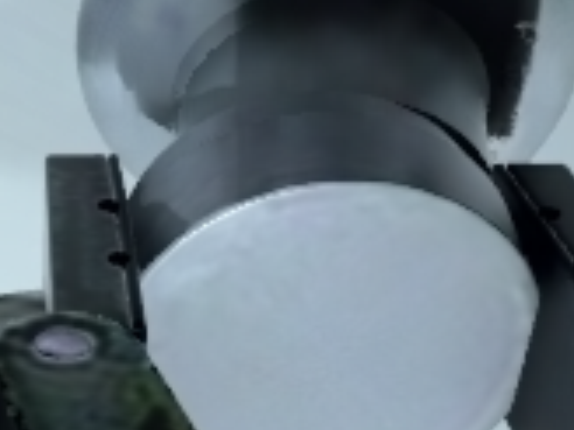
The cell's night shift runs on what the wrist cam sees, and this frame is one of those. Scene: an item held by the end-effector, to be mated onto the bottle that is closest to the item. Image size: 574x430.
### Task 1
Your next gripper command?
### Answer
Swing the item's rear end 6.4 degrees left and 8.4 degrees away from the camera, pivoting on its leading end. Move the item 3.6 mm right and 1.9 mm away from the camera. Then slide it straight on.
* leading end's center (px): [300, 244]
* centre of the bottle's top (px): [334, 212]
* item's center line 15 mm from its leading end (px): [322, 343]
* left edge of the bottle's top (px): [176, 220]
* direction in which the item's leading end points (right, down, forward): [0.01, -0.59, 0.81]
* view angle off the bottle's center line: 46.0 degrees
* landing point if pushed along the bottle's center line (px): [298, 201]
